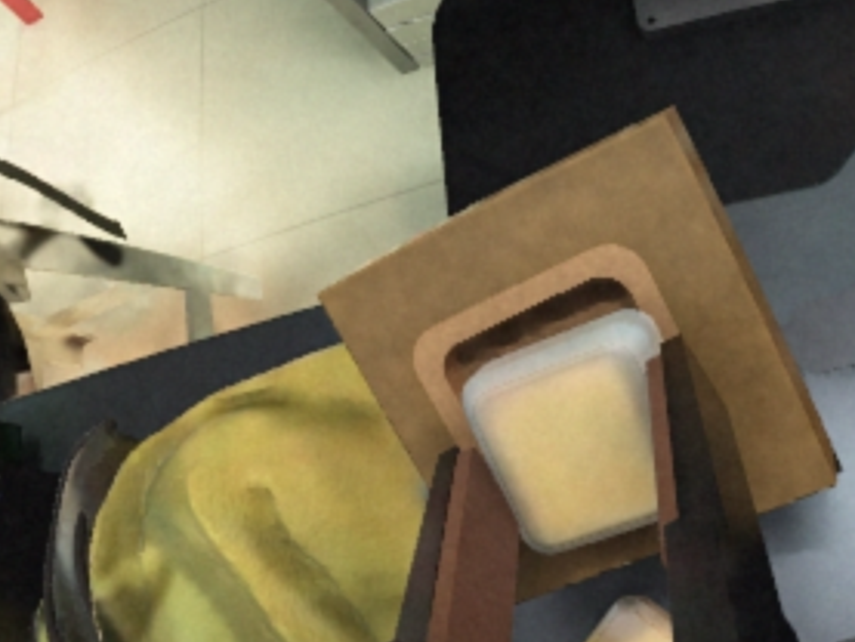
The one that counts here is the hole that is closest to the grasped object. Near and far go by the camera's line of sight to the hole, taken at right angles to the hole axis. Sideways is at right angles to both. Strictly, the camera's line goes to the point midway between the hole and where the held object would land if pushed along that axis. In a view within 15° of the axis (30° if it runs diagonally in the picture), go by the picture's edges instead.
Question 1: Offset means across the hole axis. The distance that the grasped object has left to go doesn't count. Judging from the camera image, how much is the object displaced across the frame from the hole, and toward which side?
5.0 mm toward the right

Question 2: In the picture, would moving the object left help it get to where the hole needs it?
Yes

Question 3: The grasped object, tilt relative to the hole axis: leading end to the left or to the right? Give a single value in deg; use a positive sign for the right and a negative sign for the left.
2

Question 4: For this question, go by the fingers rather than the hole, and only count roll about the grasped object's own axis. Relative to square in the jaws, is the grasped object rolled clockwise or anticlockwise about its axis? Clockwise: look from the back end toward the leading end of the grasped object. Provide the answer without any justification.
clockwise

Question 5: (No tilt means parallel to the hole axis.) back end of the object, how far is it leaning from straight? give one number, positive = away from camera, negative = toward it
-4°

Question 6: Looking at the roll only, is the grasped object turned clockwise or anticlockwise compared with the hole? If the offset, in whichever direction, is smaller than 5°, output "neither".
neither

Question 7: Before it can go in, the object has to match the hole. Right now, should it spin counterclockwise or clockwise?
counterclockwise

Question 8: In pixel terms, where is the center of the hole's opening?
x=571, y=404

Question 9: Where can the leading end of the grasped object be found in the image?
x=593, y=424

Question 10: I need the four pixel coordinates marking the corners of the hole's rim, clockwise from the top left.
x=431, y=354, x=617, y=266, x=712, y=455, x=530, y=527

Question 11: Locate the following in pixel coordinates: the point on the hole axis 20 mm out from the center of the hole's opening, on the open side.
x=549, y=450

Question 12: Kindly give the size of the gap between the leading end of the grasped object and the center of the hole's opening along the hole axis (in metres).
0.0054

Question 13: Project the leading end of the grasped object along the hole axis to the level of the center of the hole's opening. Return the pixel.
x=598, y=413
